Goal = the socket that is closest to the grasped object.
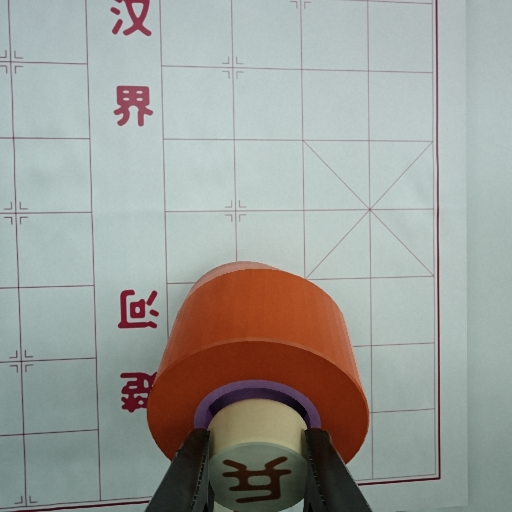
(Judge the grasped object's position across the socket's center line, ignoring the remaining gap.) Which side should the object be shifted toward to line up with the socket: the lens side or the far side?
the far side
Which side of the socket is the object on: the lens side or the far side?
the lens side
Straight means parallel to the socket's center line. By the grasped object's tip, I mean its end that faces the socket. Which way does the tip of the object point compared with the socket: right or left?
Left
